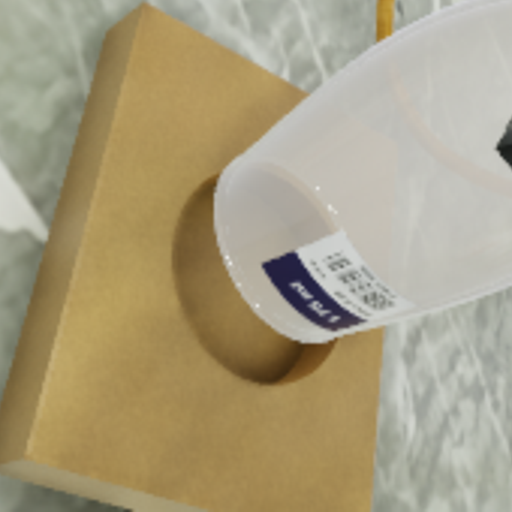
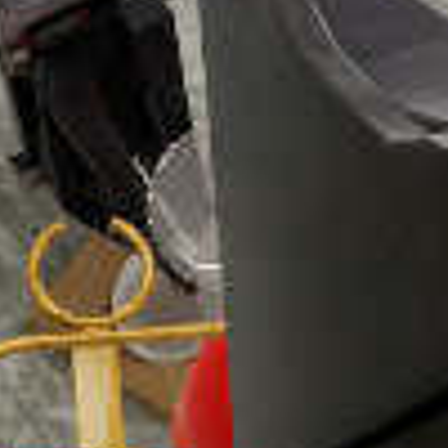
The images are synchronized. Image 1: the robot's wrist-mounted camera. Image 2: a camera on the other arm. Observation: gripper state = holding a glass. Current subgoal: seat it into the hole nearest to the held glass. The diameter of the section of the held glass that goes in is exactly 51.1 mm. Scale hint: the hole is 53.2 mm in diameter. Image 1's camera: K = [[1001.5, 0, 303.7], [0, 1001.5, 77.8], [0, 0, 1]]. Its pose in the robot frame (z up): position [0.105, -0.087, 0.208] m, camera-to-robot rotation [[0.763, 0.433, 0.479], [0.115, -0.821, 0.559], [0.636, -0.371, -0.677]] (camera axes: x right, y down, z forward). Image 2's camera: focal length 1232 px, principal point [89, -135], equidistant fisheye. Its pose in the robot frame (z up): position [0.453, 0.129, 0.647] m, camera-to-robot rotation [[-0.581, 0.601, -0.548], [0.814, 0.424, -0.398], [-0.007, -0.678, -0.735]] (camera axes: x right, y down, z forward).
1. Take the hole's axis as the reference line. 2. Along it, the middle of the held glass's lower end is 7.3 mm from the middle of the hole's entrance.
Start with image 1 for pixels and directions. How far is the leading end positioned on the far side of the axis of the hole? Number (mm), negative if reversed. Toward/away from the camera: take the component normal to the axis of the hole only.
3.2
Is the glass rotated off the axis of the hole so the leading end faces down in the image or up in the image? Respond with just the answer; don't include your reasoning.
down
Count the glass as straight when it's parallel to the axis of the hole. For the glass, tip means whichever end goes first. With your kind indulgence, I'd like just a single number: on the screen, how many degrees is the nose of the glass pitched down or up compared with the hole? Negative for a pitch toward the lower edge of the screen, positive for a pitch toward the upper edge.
-5°
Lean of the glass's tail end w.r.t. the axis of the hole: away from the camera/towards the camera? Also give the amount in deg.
11 degrees away
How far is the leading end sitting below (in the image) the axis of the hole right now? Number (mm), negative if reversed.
-3.9
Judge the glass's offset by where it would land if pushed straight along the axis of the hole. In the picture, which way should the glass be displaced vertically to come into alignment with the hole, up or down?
Down
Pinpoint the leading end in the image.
[286, 245]
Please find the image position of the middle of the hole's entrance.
[264, 272]
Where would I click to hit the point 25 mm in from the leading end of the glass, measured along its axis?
[364, 203]
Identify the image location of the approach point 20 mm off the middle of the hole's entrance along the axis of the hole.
[317, 251]
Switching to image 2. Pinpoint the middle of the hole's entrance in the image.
[152, 317]
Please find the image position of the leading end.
[160, 317]
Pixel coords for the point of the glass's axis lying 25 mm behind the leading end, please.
[167, 308]
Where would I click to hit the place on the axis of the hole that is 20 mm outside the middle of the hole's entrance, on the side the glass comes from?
[153, 303]
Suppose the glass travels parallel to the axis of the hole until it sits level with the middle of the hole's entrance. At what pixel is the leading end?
[159, 322]
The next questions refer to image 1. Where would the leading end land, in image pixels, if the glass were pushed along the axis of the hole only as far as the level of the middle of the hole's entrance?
[267, 253]
